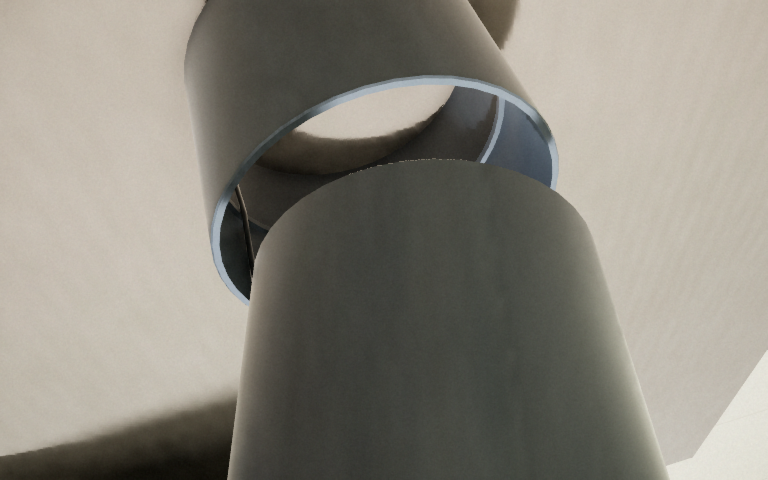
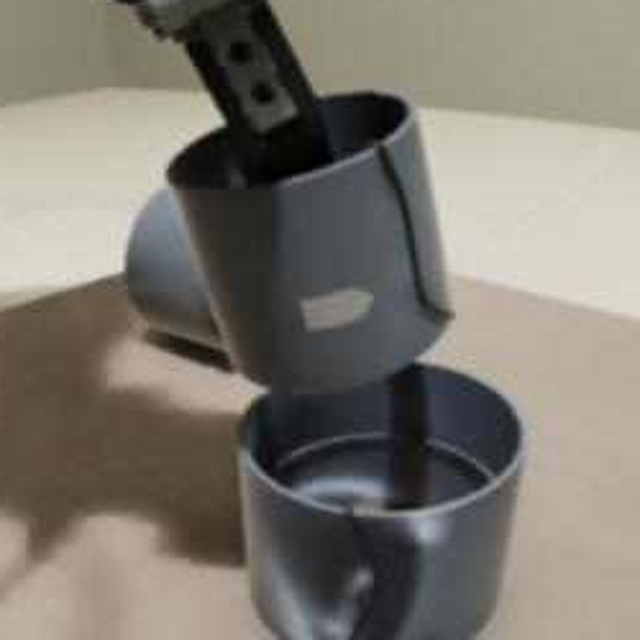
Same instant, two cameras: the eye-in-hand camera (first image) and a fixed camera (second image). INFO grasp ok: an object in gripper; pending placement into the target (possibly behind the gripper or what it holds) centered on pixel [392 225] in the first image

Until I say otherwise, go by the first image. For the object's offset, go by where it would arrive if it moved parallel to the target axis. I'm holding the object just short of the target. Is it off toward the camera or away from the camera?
It's off toward the camera.
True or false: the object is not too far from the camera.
True
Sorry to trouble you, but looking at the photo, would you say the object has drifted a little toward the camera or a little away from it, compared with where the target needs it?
toward
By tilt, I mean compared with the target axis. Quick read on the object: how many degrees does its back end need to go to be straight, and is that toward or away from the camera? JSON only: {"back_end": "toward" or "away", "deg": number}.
{"back_end": "away", "deg": 7}
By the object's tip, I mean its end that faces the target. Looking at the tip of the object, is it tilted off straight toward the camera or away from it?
Away
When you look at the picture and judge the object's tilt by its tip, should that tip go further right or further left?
The tip should go further left.
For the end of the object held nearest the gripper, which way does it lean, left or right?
left
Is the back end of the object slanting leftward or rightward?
It slants leftward.
